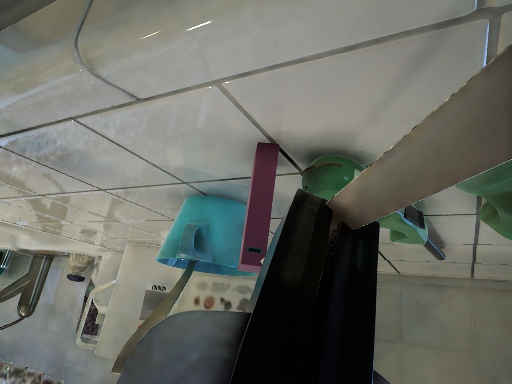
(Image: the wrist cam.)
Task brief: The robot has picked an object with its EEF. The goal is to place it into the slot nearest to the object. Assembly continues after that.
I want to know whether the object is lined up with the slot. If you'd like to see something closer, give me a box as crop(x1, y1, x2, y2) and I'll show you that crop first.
crop(210, 210, 310, 310)
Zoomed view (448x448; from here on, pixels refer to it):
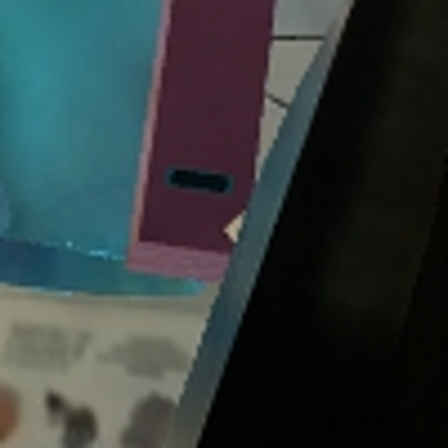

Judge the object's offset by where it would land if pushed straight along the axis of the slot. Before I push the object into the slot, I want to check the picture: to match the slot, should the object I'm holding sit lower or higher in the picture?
higher

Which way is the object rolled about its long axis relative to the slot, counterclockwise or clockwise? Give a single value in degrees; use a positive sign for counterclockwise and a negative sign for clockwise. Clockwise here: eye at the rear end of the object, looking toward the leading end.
-40
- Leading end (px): (245, 245)
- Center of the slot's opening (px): (199, 180)
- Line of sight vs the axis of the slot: 10°
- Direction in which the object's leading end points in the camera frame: [-0.07, 0.26, 0.96]

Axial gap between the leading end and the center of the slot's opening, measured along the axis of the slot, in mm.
Hard to tell from nearly end-on: about 0 to 14 mm. A look from the side would help.
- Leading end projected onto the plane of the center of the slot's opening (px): (238, 252)
